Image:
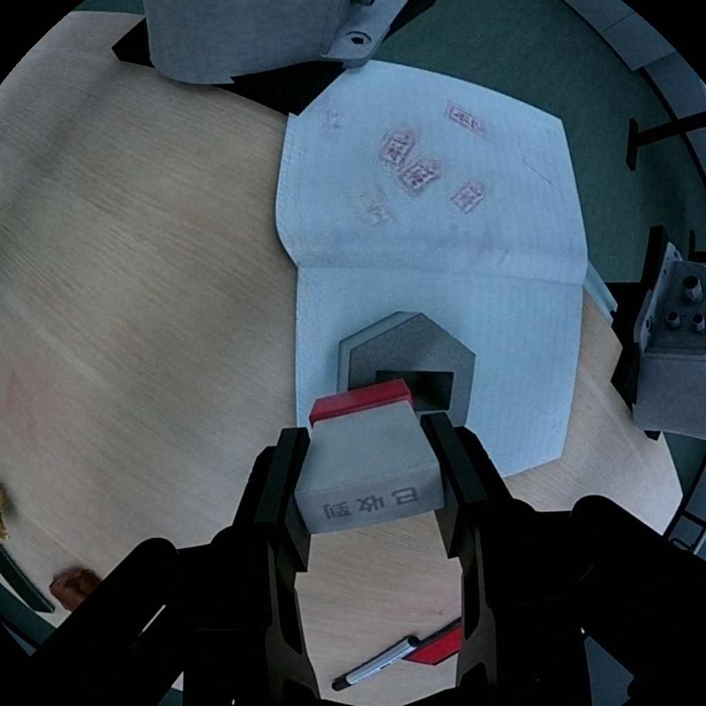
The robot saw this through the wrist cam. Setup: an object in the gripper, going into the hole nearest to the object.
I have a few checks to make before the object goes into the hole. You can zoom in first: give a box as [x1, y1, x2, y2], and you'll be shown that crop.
[260, 310, 550, 600]
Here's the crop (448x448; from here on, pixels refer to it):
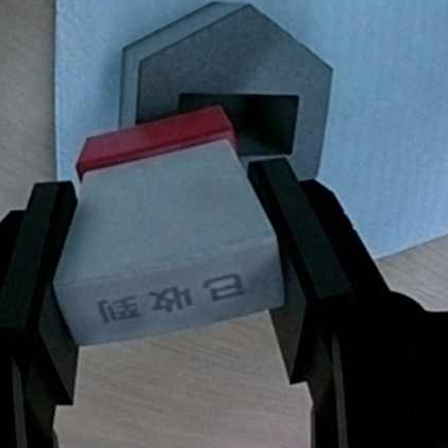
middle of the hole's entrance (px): [239, 125]
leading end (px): [160, 152]
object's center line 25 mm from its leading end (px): [162, 190]
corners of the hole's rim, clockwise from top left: [179, 92], [299, 94], [291, 154], [173, 157]
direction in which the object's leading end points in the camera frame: [0.01, -0.17, 0.99]
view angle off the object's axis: 20°
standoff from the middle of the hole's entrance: 5.1 mm
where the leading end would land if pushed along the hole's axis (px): [156, 146]
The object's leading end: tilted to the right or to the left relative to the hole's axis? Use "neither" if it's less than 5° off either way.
right
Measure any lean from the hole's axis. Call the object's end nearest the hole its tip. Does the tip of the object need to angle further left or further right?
Further left
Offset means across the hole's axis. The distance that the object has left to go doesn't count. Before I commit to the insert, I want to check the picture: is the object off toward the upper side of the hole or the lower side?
It's off toward the lower side in the picture.
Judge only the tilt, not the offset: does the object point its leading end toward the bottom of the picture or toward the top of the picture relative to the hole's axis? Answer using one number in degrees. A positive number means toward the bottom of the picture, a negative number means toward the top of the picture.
-1
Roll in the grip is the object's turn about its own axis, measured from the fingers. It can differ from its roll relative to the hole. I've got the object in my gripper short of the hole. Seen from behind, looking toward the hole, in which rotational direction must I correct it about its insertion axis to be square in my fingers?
Clockwise
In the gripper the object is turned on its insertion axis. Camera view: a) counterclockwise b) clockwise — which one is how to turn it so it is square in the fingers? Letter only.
b
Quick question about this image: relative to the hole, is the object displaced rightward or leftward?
It's displaced leftward.
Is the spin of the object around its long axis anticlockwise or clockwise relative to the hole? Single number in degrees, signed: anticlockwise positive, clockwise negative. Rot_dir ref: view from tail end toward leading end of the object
18
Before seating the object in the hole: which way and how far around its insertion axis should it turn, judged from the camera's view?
clockwise 18°
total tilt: 11°
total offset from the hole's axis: 25.6 mm
